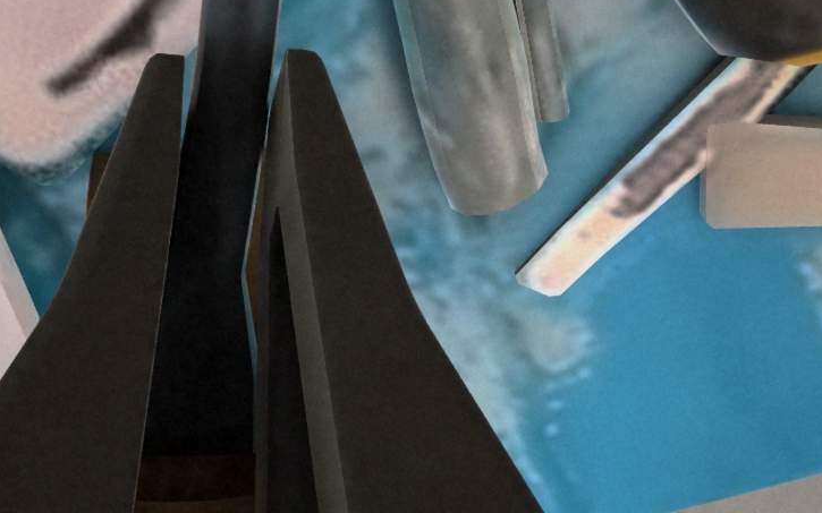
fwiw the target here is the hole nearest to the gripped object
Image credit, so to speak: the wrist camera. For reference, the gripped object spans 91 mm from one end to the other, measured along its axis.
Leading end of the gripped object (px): (185, 446)
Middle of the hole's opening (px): (190, 468)
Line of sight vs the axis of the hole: 42.6 deg
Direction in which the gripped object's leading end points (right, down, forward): [-0.07, 0.98, 0.20]
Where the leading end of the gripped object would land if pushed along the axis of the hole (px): (186, 467)
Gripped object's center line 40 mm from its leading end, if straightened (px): (175, 148)
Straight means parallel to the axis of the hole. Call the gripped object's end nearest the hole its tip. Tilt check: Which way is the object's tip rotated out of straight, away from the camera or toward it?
The tip is rotated 19.9° toward the camera.
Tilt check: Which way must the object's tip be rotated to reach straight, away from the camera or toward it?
The tip must be rotated 19.9° away from the camera.
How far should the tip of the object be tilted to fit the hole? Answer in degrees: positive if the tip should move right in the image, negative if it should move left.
+5.4°
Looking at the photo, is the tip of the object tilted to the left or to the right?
To the left.
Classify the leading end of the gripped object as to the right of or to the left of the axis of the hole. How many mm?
Left, 0.4 mm
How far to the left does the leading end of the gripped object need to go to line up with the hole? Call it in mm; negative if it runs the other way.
-0.4
